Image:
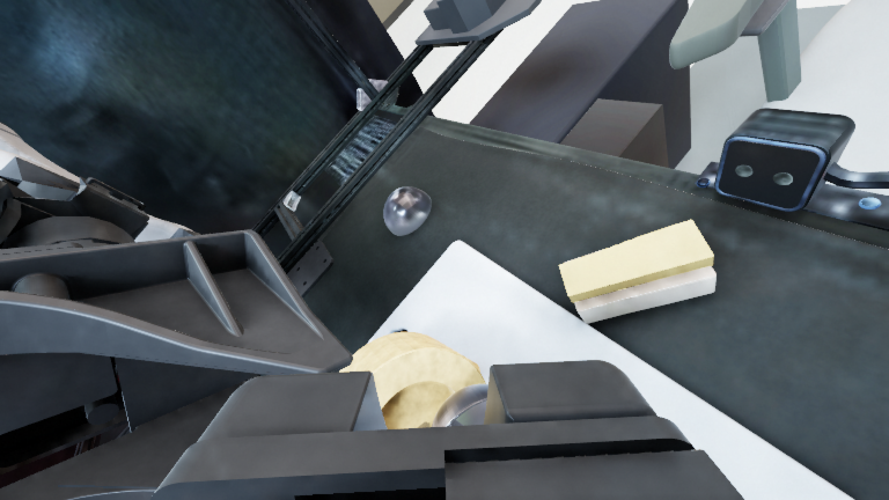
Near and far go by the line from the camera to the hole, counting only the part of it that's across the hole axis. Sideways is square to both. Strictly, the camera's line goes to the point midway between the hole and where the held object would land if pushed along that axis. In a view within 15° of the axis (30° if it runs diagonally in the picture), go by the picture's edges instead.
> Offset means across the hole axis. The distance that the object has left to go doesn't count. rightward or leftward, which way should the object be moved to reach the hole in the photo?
leftward
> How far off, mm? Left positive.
-24 mm
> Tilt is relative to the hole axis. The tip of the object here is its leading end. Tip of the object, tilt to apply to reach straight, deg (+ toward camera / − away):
-7°
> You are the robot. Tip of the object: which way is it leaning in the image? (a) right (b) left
a
